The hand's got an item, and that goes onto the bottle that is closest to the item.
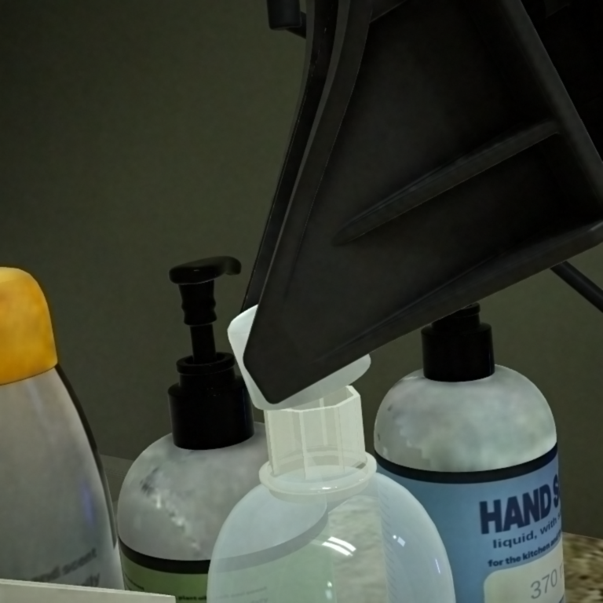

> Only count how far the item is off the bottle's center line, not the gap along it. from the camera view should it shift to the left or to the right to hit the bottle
to the left

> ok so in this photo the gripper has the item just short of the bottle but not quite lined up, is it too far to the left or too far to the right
too far to the right

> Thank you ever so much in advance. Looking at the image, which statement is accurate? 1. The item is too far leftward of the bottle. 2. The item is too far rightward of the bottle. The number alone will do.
2

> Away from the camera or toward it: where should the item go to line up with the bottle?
Away from it

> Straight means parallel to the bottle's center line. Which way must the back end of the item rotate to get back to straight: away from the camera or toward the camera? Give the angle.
Away from the camera, 2°

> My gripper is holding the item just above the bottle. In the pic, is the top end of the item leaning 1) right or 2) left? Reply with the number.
2

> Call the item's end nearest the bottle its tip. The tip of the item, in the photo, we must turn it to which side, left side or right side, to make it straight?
left

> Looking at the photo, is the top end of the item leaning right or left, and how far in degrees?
Left, 15°
